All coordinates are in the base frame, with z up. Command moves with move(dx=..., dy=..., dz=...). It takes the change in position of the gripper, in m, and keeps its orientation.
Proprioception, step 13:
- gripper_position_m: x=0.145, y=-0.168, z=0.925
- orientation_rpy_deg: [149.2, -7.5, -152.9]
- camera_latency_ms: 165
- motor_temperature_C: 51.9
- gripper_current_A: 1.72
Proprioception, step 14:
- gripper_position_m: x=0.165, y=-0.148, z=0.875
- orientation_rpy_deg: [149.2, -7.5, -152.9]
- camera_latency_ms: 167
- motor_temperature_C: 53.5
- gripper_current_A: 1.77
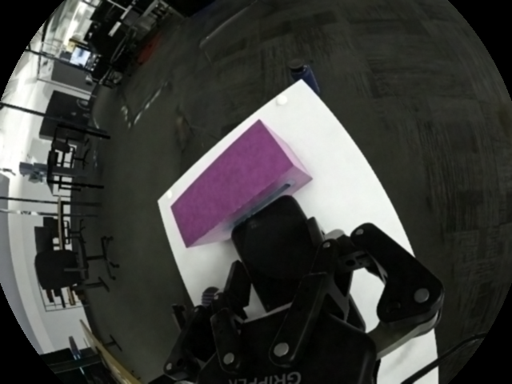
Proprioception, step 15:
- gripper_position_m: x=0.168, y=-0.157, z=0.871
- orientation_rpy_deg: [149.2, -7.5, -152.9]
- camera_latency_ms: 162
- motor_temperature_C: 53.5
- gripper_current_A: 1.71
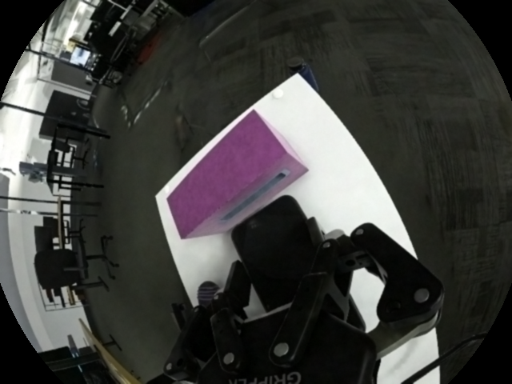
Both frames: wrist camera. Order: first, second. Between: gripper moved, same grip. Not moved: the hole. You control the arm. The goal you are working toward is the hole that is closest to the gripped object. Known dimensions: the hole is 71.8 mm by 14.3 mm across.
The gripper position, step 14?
x=0.165, y=-0.148, z=0.875
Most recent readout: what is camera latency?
162 ms
